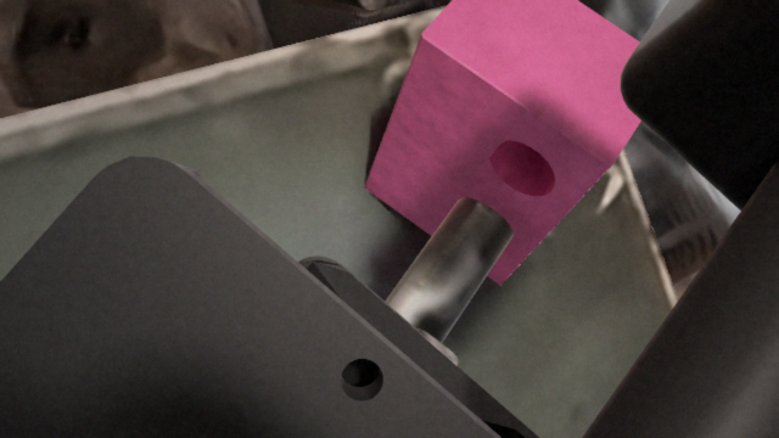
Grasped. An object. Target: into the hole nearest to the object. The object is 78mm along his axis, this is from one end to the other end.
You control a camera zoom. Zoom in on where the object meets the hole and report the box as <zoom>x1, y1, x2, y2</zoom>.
<zoom>350, 110, 640, 400</zoom>
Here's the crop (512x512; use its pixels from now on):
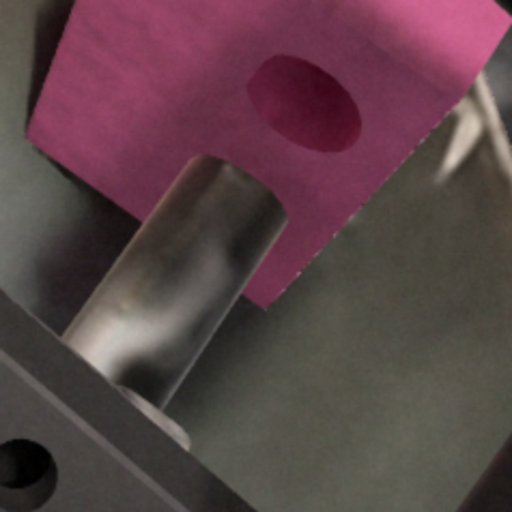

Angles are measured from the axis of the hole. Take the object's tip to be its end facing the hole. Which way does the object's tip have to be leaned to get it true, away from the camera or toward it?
Away

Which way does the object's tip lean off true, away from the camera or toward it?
Toward

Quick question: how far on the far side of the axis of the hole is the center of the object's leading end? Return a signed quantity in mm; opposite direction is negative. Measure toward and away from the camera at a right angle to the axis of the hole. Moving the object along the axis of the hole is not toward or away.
-0.3

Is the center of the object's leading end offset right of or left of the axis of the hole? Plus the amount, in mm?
Left, 0.2 mm

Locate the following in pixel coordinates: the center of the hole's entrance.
(302, 104)

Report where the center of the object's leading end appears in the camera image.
(238, 190)

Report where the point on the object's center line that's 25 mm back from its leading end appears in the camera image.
(136, 334)

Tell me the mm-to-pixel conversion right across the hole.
7.1

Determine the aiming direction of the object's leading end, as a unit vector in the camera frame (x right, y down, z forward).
[0.57, -0.76, 0.32]

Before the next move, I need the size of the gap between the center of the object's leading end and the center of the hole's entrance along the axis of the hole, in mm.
18.0 mm

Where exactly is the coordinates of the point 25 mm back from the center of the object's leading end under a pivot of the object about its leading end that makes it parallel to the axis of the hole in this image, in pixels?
(140, 324)

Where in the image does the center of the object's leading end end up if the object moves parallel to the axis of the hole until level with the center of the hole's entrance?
(302, 102)

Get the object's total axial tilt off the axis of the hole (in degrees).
9 deg
